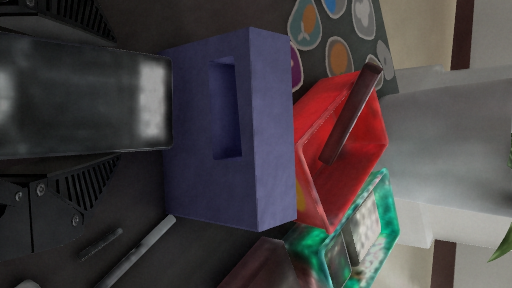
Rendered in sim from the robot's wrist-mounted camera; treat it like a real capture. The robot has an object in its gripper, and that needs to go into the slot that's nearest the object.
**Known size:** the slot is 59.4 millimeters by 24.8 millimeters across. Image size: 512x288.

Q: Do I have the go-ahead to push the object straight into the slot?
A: No. Twist the object 5° anticlockwise, as seen from its back end. Shift the object 3 mm toward the bottom of the picture and 33 mm toward the viewer. Then slide it straight in.
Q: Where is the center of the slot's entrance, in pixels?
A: (224, 109)
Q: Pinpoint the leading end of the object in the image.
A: (165, 103)
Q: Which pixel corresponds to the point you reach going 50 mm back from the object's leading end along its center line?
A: (83, 99)
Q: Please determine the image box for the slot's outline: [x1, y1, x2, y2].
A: [208, 57, 242, 161]
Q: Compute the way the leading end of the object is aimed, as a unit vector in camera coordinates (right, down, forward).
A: [0.66, -0.04, 0.75]
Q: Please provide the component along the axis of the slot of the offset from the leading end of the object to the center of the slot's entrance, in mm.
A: 17 mm
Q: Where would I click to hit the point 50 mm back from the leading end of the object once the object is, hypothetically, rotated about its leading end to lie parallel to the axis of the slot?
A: (83, 101)
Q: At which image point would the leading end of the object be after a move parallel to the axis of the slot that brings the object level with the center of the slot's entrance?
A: (188, 103)
